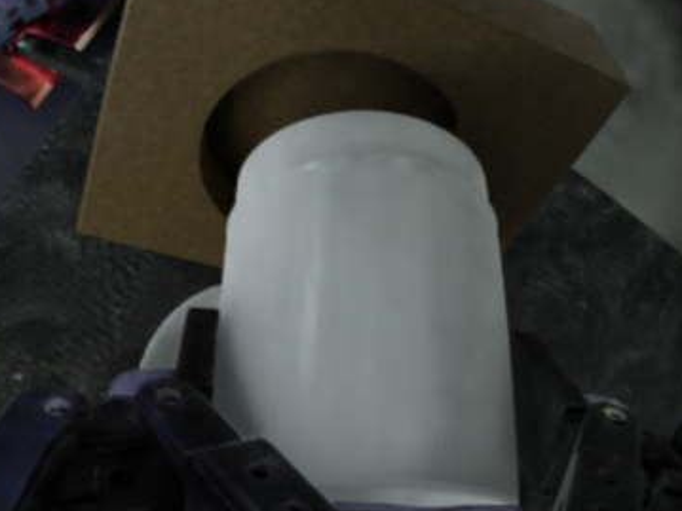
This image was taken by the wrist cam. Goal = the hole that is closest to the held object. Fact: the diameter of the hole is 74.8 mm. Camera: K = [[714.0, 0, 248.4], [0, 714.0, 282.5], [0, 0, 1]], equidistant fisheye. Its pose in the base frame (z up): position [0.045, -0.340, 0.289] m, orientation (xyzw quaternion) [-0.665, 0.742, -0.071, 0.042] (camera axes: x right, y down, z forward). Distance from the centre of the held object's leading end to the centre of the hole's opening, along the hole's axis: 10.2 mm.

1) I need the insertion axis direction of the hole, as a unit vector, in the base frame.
[0.84, -0.16, -0.52]
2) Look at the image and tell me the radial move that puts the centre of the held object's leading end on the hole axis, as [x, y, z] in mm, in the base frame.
[0.9, 7.3, -0.8]
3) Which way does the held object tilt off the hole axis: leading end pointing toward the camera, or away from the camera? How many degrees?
toward, 12°
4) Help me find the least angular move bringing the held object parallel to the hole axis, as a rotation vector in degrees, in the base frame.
[3, 12, 0]
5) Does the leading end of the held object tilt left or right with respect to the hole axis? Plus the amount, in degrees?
right, 3°
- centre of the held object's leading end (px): (361, 190)
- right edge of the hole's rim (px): (466, 157)
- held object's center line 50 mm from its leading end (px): (362, 364)
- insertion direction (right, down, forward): [0.05, -0.76, 0.65]
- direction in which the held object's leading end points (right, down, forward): [0.07, -0.88, 0.47]
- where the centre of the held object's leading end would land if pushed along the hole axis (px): (359, 165)
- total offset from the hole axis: 7 mm
